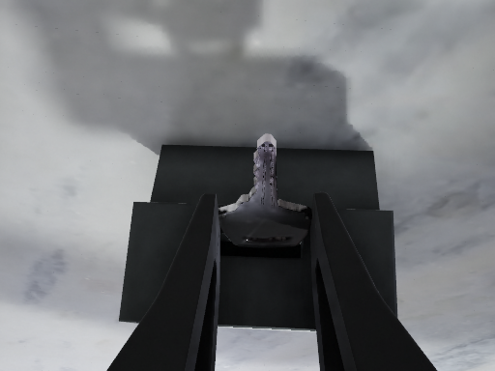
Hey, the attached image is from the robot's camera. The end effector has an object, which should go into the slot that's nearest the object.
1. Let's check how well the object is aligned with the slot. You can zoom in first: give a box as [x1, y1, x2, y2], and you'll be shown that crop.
[140, 90, 370, 320]
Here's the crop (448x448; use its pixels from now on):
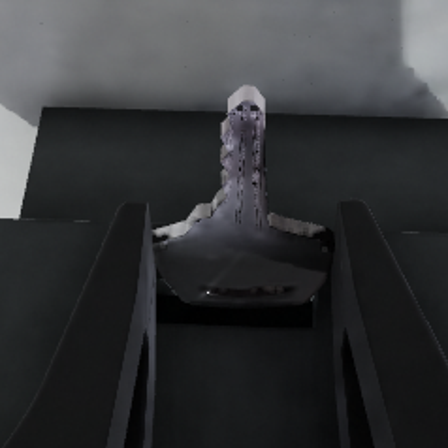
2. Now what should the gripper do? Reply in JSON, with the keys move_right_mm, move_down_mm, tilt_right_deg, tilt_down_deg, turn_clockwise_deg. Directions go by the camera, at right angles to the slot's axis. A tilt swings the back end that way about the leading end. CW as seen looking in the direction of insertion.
{"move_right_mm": -3.1, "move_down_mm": -0.1, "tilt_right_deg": -2, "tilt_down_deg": 17, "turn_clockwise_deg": 2}
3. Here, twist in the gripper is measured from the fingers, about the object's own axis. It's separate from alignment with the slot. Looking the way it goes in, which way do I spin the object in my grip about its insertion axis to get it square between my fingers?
Counterclockwise
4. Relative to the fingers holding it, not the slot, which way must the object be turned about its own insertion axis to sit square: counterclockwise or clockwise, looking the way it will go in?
Counterclockwise
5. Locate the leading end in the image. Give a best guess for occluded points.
(242, 301)
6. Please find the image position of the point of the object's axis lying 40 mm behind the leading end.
(246, 129)
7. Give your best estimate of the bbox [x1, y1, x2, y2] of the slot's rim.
[126, 278, 317, 329]
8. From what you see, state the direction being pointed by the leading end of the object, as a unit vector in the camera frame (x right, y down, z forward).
[0.02, 0.57, 0.82]
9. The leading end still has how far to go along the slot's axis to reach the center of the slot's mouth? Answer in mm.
Hard to tell when looking along the axis: probably 0 to 4 mm. A side view would help.
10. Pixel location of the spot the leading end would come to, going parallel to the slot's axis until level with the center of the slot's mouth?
(243, 304)
